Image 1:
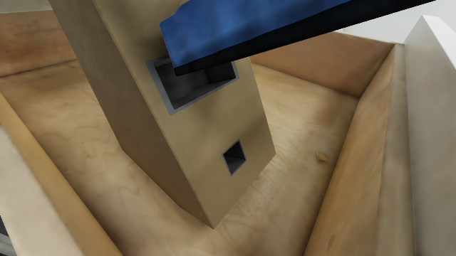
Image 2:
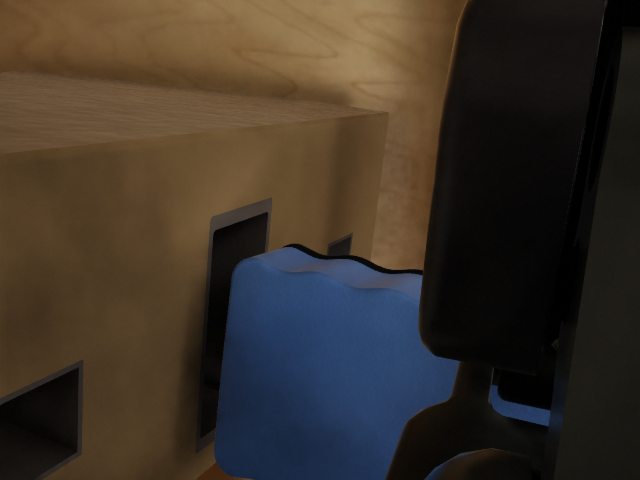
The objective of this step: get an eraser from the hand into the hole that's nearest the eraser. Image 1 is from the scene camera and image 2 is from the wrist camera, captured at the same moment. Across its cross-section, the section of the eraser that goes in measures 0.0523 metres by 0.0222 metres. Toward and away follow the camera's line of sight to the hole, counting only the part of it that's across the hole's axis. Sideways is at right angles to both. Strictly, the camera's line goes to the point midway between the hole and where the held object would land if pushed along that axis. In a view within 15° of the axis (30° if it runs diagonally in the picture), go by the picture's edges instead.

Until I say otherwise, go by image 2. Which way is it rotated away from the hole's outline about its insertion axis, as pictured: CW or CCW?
CW
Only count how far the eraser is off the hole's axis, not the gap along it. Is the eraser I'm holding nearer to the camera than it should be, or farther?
It's nearer than it should be.
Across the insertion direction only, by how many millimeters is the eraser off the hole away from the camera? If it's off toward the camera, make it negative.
-10.6 mm
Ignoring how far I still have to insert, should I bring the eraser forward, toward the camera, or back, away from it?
I should bring it back.
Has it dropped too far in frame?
Yes
